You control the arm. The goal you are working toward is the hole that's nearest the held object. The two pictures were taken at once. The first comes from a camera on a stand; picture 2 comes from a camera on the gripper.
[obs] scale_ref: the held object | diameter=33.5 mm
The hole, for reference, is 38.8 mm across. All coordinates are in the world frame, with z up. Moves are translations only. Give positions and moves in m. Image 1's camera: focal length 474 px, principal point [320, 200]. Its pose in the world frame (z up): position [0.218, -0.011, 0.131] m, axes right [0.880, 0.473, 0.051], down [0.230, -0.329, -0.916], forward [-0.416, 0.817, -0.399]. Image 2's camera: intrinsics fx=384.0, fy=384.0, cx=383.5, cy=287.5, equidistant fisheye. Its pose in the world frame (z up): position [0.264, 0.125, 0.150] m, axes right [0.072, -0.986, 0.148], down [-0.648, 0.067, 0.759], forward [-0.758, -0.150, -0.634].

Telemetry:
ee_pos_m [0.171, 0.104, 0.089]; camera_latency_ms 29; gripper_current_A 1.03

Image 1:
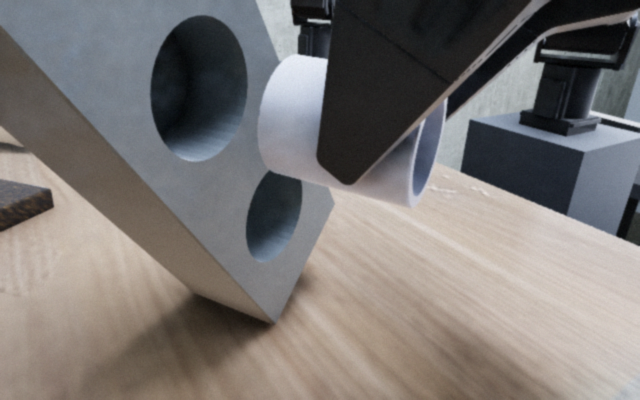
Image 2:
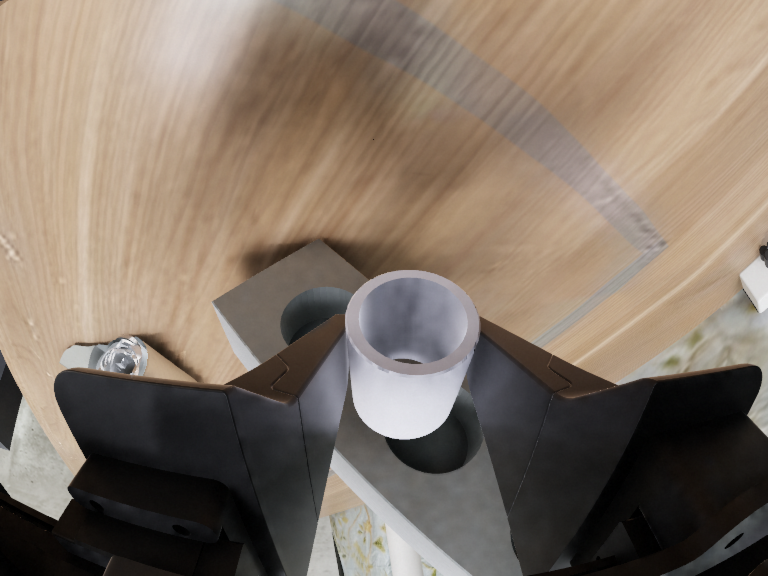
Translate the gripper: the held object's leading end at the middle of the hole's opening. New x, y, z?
[0.152, 0.091, 0.095]
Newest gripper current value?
1.03 A
